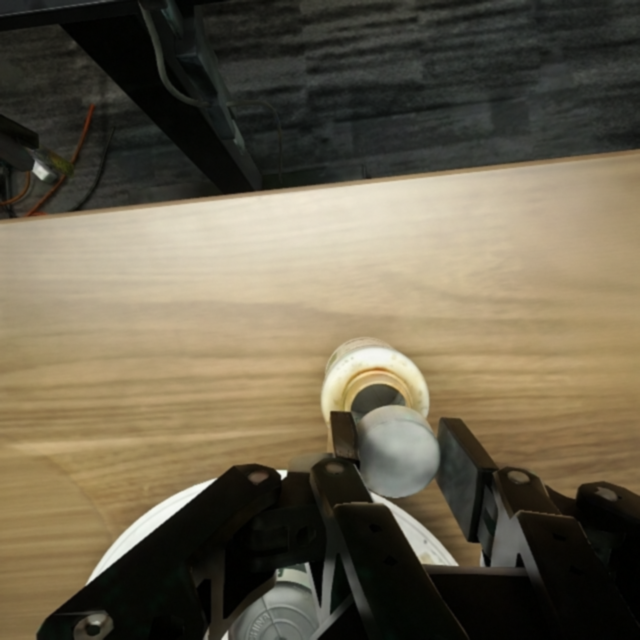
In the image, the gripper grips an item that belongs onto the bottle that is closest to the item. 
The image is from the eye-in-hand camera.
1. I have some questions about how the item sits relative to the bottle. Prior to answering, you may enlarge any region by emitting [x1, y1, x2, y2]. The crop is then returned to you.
[270, 340, 480, 550]
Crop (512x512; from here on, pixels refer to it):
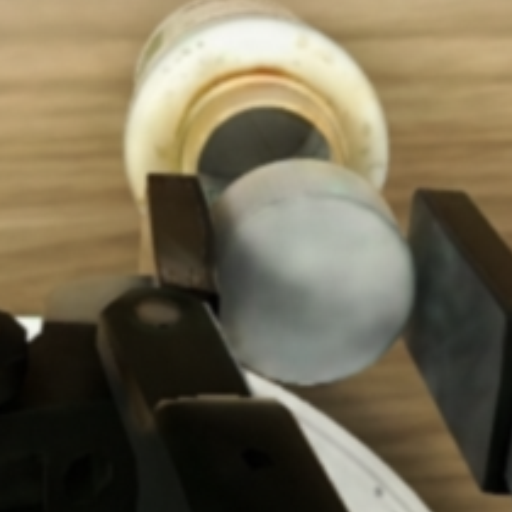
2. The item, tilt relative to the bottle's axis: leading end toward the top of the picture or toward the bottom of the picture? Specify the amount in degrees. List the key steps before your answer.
Leading end at [296, 253]
10 mm back along its center line: [311, 288]
If it were straight, that would be at [305, 274]
The difference has a component of 14.5 px toward the bottom of the picture
At about 7.8 px/mm, that's 14.5 / 7.8 = 1.9 mm
Its back end leans asin(1.9 / 10) = 11° that way, so its leading end points toward the top of the picture
So: Up, 11 deg
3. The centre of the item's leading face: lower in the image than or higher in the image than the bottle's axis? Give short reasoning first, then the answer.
Leading end at [296, 253], bottle at [267, 177]
Gap along the axis ≈ 7.5 mm
Pushed straight on, it lands at [291, 239]
Its miss has a component of 62.1 px toward the bottom of the picture
Scale that way ≈ 7.02 px/mm
Offset = 62.1 / 7.02 = 8.8 mm
So: Lower
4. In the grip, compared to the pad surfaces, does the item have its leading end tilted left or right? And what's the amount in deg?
Left, 1 deg
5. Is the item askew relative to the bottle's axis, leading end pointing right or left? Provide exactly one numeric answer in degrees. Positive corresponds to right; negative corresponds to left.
-5
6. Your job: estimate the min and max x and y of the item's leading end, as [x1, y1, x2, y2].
[194, 156, 398, 346]
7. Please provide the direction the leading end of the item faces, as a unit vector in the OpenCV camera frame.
[-0.04, -0.20, 0.98]
